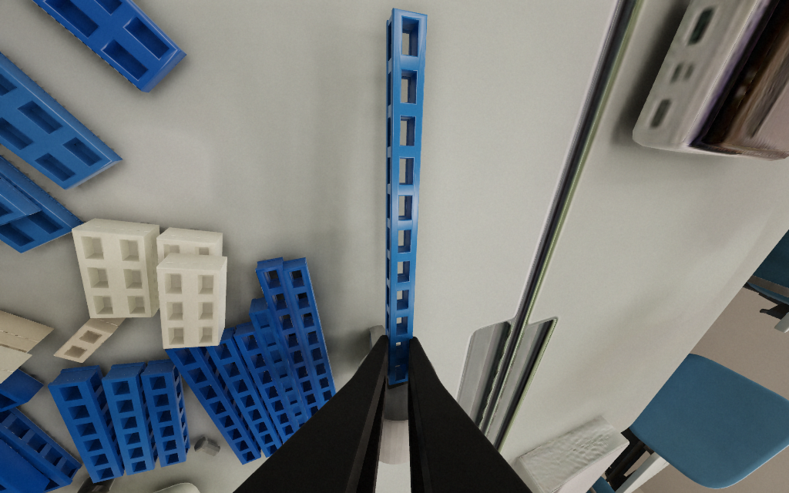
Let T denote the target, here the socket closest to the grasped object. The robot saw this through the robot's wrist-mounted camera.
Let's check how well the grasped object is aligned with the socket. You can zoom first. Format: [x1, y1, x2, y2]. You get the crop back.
[330, 280, 460, 410]
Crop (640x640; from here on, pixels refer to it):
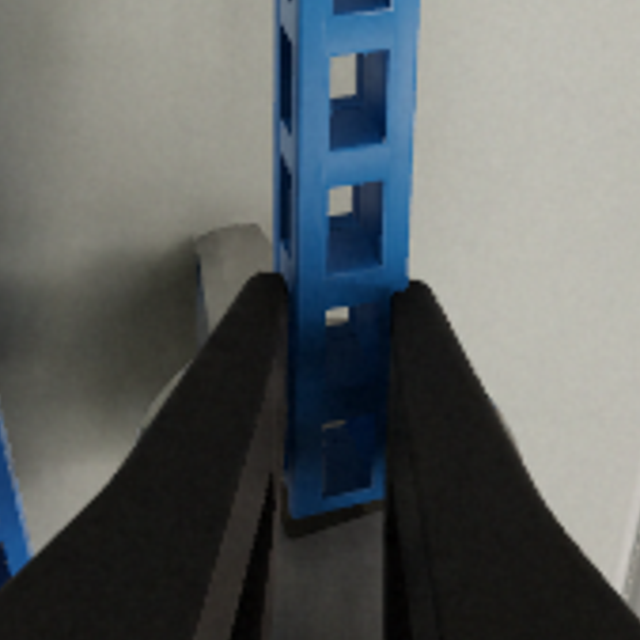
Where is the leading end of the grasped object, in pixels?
[333, 473]
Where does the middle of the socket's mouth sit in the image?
[328, 477]
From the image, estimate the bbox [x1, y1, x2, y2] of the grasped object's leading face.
[270, 429, 399, 522]
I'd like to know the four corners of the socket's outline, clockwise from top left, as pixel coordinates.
[256, 451], [365, 418], [404, 503], [288, 541]
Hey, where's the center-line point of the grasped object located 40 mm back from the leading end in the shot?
[343, 84]
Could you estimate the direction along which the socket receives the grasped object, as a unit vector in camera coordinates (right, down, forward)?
[-0.04, 0.90, 0.44]
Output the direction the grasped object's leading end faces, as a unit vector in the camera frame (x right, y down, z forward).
[-0.01, 0.95, 0.32]
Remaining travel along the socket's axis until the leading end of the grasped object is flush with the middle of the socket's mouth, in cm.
0.42 cm
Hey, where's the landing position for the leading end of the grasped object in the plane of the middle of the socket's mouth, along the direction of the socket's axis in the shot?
[331, 504]
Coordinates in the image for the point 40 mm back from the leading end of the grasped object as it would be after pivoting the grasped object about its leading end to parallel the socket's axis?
[359, 123]
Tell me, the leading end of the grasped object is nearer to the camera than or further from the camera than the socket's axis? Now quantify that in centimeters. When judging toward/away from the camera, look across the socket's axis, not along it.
Nearer, 0.27 cm
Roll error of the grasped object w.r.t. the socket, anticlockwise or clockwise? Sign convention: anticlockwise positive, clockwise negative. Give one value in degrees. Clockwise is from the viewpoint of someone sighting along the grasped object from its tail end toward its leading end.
-4
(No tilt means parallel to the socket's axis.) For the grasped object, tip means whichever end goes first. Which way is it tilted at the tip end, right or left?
right
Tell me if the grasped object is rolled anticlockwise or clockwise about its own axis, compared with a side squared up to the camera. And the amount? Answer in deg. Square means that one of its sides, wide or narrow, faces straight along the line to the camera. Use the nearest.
Anticlockwise, 18°
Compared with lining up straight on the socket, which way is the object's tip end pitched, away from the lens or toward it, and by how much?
Toward the lens, 7°
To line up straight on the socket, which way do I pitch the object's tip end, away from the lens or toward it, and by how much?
Away from the lens, 7°
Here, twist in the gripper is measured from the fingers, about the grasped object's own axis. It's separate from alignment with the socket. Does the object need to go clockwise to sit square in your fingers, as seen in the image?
Yes
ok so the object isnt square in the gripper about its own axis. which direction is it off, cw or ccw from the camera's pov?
ccw
